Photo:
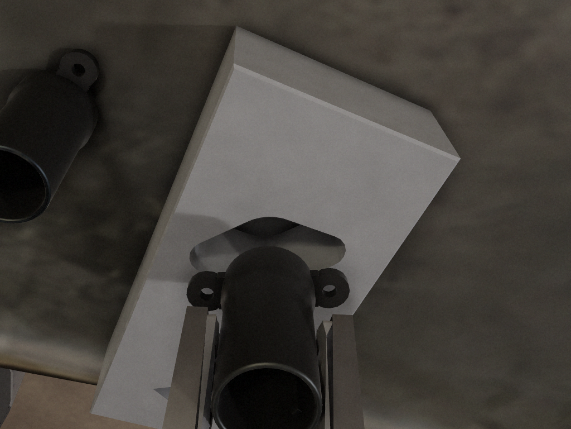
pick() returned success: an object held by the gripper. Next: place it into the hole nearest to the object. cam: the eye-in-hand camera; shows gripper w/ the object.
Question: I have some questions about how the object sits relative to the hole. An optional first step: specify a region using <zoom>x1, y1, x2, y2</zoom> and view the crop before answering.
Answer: <zoom>70, 79, 420, 429</zoom>
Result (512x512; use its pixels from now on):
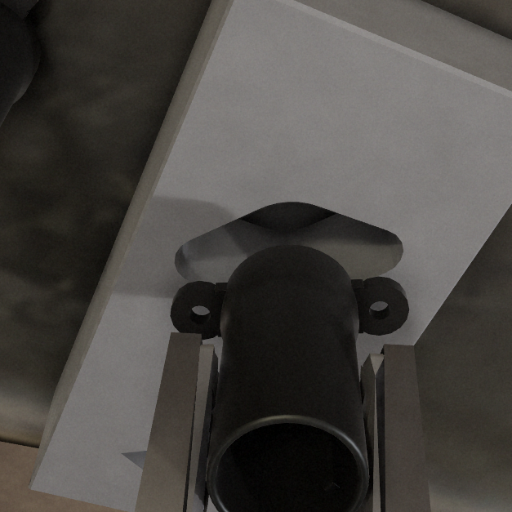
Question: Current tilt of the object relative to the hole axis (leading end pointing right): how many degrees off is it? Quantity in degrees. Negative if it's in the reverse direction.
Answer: +2
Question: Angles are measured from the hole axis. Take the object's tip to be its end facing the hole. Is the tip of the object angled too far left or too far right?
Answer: Too far right
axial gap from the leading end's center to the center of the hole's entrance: 16 mm
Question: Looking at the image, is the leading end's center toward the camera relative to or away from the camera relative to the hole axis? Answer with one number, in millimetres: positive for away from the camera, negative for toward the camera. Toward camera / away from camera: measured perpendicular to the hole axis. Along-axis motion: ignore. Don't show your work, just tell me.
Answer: -2
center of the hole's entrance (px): (289, 257)
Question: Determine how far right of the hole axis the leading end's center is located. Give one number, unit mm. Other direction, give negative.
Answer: 0
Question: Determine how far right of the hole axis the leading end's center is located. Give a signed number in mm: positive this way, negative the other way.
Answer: 0
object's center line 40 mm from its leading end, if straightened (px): (297, 492)
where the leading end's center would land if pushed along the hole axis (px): (287, 248)
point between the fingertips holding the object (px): (290, 363)
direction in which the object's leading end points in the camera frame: [-0.02, -0.41, 0.91]
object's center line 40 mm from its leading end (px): (288, 457)
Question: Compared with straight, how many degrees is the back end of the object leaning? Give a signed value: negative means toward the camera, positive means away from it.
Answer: -10°
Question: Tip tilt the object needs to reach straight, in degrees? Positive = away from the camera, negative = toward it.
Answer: -10°
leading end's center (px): (290, 303)
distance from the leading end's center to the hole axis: 2 mm
